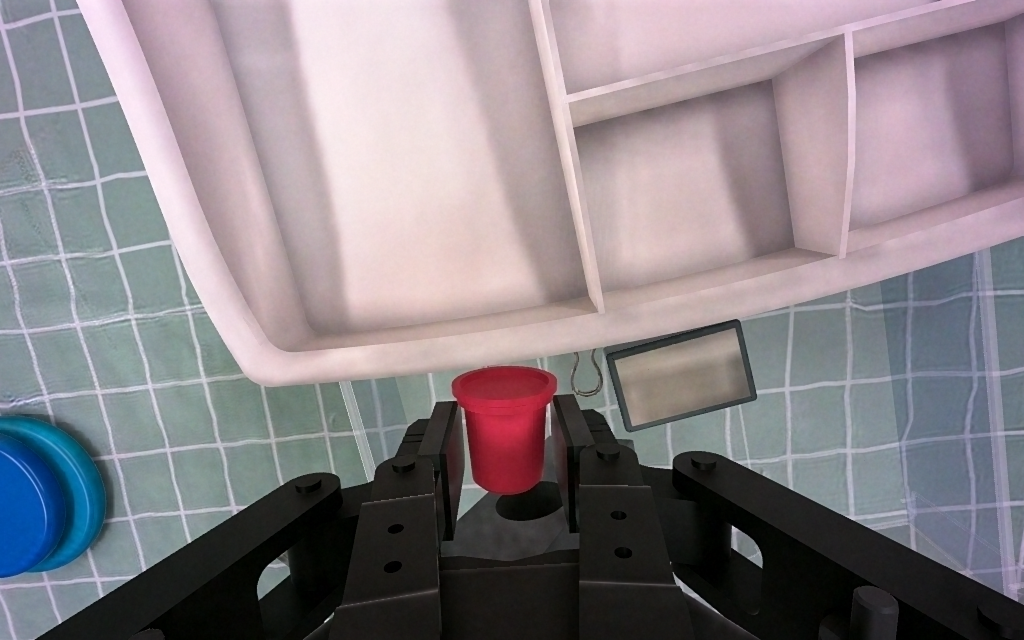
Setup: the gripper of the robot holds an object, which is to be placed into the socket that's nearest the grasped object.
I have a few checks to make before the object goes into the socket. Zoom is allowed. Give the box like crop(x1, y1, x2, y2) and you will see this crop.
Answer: crop(350, 350, 640, 640)
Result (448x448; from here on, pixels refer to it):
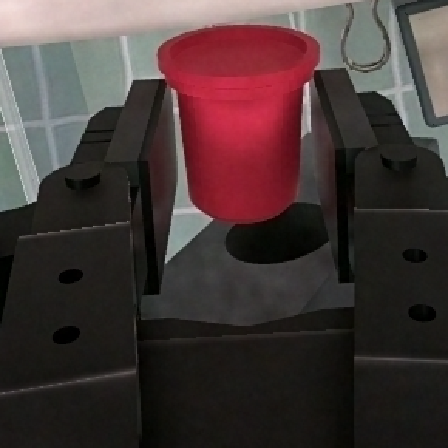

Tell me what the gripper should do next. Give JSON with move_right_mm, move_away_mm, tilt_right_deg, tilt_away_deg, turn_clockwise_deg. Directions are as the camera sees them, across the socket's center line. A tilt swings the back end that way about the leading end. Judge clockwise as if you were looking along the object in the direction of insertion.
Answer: {"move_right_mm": 5.8, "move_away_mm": 13.6, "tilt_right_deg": -9, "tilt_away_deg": 3, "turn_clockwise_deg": 0}

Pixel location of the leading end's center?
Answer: [244, 200]

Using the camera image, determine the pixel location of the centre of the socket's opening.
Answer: [280, 231]

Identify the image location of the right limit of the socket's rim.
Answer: [336, 218]

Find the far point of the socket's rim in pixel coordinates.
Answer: [274, 205]

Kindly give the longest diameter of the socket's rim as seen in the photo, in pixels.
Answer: 114 px

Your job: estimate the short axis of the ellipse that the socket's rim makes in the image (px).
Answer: 57 px

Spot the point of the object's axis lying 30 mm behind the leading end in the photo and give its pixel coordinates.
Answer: [238, 50]

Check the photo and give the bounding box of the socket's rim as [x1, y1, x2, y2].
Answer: [225, 202, 337, 264]

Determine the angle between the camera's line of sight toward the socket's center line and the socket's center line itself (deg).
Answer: 61.7 degrees

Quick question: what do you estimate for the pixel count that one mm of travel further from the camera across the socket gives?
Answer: 2.4

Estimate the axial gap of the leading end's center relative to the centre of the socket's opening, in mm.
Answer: 15.2 mm

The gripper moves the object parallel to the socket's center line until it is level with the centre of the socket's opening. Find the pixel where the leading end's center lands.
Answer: [259, 272]

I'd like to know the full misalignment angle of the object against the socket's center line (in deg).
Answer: 9.8 degrees
